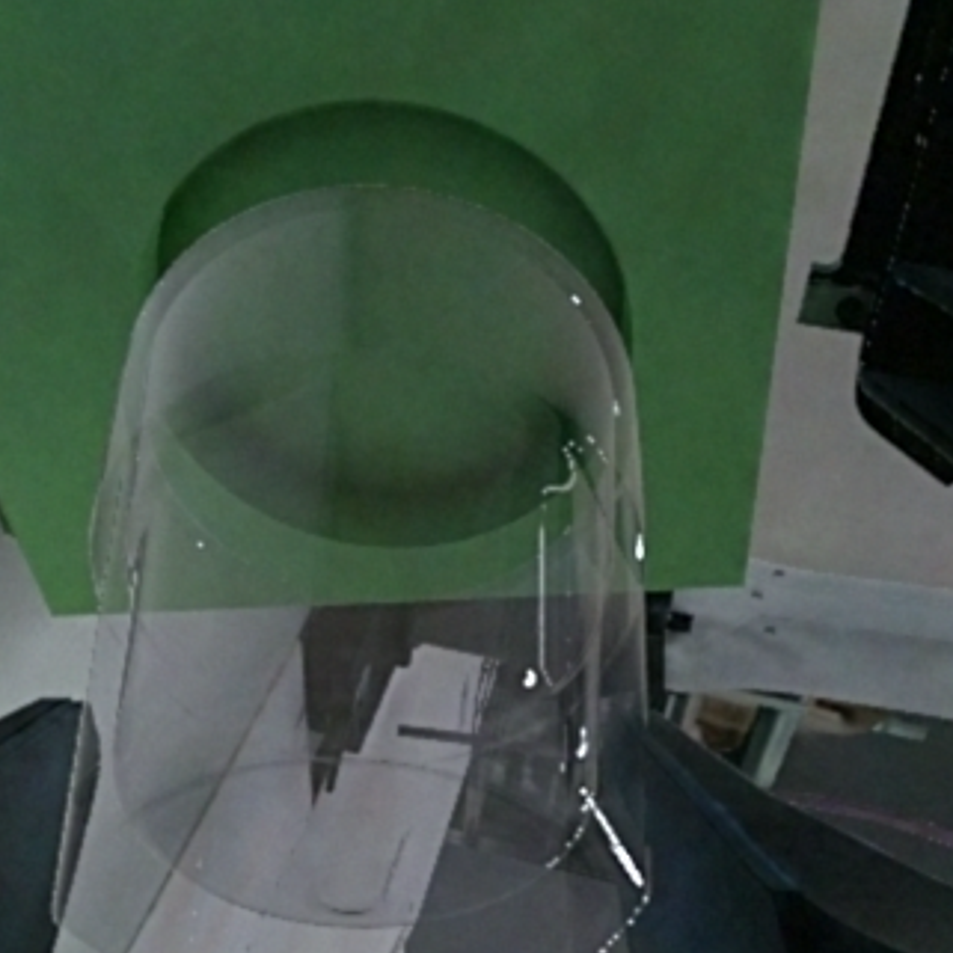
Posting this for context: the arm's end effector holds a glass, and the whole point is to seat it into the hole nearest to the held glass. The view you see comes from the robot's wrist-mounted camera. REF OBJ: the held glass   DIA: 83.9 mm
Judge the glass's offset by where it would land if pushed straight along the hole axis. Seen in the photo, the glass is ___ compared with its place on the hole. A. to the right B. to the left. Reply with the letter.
A
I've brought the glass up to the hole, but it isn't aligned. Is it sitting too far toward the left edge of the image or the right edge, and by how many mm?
The right edge, 1.2 mm
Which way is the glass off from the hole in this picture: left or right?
right
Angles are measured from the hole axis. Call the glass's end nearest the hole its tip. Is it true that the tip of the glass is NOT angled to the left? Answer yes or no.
no
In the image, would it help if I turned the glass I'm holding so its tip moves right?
Yes
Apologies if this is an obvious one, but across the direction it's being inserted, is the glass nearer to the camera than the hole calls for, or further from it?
further
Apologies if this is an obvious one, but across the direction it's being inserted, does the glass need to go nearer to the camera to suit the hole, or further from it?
nearer
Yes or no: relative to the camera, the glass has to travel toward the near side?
Yes
